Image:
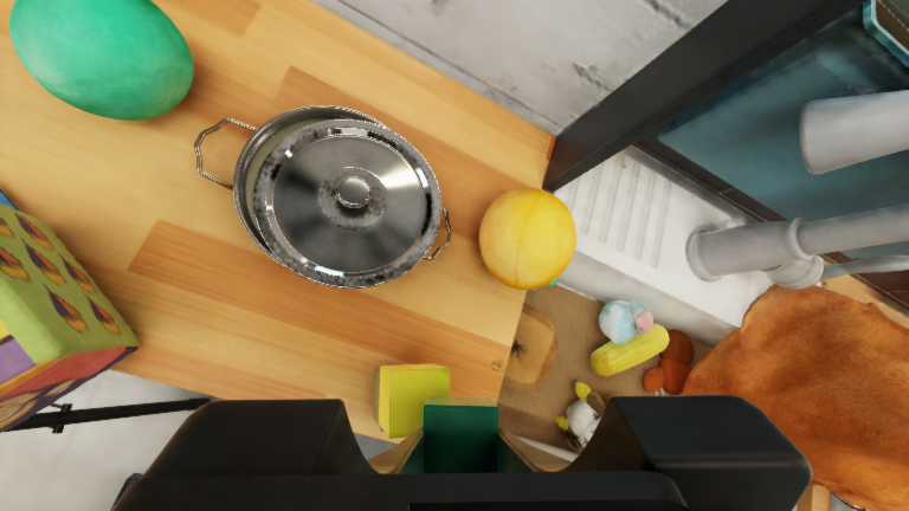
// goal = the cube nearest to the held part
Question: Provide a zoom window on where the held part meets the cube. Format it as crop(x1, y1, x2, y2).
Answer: crop(360, 331, 540, 511)
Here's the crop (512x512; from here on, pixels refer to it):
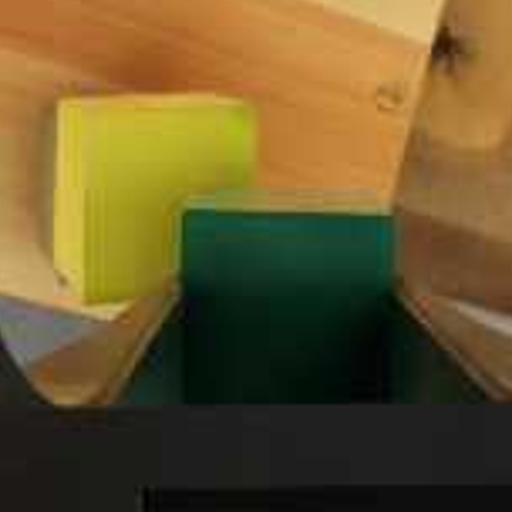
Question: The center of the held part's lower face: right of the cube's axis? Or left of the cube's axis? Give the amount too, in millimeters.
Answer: right, 15.8 mm
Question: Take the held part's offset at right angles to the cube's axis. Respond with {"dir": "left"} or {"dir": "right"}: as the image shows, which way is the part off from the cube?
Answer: {"dir": "right"}
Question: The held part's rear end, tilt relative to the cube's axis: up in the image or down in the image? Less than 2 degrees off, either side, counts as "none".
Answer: up
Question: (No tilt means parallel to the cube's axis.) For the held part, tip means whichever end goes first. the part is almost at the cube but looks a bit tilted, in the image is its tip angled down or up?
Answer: its tip is angled down.
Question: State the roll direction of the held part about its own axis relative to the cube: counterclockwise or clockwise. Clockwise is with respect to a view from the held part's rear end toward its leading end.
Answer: clockwise
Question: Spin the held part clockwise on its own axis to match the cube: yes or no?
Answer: no
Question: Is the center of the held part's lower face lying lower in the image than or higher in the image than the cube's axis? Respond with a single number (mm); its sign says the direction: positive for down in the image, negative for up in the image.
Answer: 11.5
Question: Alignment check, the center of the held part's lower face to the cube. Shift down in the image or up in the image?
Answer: up
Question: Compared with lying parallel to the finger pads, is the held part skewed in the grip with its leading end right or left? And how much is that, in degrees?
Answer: right, 1 degree
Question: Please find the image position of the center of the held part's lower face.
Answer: [283, 281]
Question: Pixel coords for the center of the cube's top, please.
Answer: [174, 202]
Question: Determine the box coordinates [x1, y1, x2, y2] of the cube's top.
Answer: [81, 104, 260, 309]
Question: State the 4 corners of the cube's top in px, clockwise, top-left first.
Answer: [86, 111], [259, 104], [260, 290], [81, 309]
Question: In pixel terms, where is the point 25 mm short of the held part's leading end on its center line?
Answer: [285, 321]
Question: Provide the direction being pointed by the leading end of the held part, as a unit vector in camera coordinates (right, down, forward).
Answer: [0.00, 0.24, 0.97]
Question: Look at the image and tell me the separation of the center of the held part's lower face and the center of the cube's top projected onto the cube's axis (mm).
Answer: 8.8 mm
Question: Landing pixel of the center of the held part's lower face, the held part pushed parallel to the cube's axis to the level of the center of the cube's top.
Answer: [265, 268]
